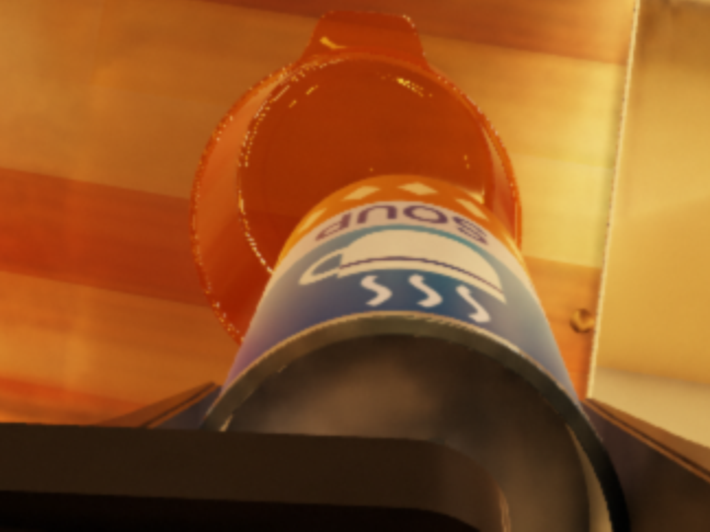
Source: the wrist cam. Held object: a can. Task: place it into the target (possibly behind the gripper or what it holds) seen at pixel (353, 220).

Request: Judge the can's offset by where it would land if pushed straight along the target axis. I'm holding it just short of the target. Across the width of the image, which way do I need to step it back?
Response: To the left.
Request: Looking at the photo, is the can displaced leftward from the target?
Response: No
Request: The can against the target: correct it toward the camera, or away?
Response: toward the camera
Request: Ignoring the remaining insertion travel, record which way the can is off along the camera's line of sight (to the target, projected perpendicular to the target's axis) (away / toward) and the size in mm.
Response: Away, 18.2 mm
